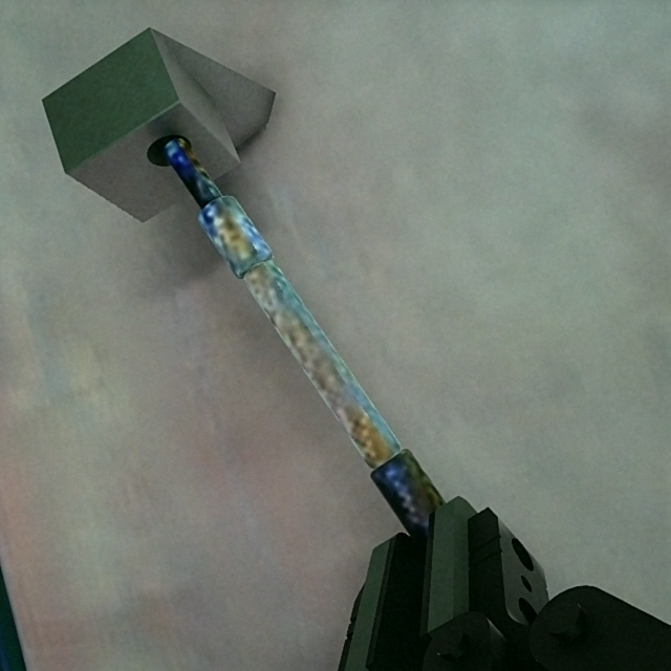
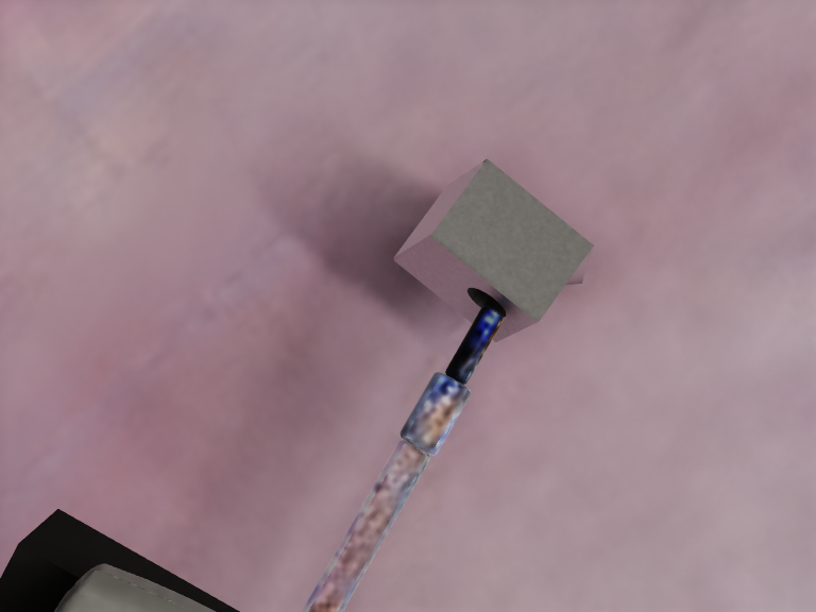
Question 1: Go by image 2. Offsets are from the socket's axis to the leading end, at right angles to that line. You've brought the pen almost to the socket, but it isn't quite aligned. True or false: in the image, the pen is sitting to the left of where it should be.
False
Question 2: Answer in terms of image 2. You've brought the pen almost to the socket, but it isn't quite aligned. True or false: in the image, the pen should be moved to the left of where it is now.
True
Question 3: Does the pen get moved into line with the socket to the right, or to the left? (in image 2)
left
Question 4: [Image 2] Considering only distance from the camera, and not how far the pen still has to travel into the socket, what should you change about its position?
Move it farther from the camera
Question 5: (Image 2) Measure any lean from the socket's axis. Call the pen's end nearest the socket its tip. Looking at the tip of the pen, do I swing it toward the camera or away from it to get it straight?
Away
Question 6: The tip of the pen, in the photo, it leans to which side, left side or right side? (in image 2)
left
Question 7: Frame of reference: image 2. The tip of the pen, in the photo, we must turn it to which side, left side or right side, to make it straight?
right
